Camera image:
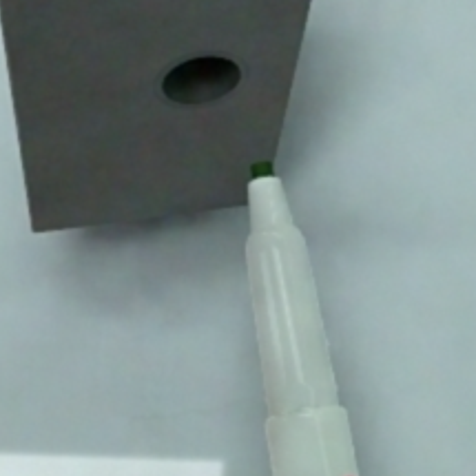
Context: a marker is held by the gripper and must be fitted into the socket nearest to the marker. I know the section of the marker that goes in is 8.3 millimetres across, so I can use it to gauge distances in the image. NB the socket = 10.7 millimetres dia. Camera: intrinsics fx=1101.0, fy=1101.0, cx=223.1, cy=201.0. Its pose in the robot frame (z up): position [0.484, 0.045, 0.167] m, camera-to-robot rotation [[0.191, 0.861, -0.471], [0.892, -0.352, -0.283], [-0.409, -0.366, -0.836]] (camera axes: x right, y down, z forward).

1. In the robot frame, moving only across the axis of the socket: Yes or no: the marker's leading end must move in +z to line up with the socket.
Yes
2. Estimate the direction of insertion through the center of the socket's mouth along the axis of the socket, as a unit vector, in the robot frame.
[-1.00, 0.00, 0.00]
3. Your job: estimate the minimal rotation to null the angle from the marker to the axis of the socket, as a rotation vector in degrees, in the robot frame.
[0, -6, 5]
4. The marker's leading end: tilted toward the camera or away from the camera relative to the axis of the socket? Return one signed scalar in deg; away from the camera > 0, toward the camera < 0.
-7
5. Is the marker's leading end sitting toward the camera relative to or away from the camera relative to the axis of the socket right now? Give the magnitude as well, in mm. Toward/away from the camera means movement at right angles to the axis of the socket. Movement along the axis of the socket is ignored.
2.2 mm away
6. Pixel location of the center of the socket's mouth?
(201, 80)
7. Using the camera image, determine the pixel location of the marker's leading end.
(261, 165)
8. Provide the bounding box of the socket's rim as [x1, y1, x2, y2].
[161, 56, 240, 104]
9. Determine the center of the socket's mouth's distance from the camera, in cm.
14.8 cm
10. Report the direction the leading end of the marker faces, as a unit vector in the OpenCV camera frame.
[-0.15, -0.92, 0.35]
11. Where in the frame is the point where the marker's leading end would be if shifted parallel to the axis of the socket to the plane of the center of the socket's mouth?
(240, 81)
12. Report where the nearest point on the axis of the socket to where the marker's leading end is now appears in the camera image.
(220, 166)
